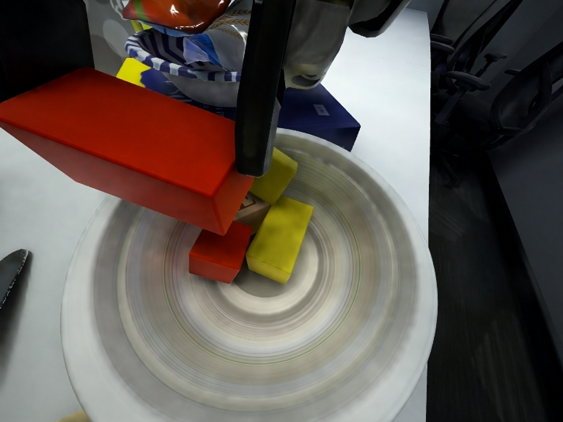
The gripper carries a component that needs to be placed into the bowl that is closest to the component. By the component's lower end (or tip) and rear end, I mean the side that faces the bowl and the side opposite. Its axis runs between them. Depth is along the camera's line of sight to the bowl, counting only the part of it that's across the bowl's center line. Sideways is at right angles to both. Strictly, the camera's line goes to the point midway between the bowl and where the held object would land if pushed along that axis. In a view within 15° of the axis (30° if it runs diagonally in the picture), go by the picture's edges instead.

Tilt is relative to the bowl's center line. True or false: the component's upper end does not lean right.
false
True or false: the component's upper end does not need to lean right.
true
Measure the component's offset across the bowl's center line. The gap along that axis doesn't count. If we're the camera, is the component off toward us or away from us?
away from us
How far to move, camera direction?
18.3 mm toward the camera.
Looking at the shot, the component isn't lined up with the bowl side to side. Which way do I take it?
Right
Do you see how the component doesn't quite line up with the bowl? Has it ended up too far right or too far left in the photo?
It's ended up too far left.
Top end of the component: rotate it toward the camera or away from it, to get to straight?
Away
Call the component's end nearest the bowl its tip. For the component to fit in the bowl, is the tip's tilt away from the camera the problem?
Yes
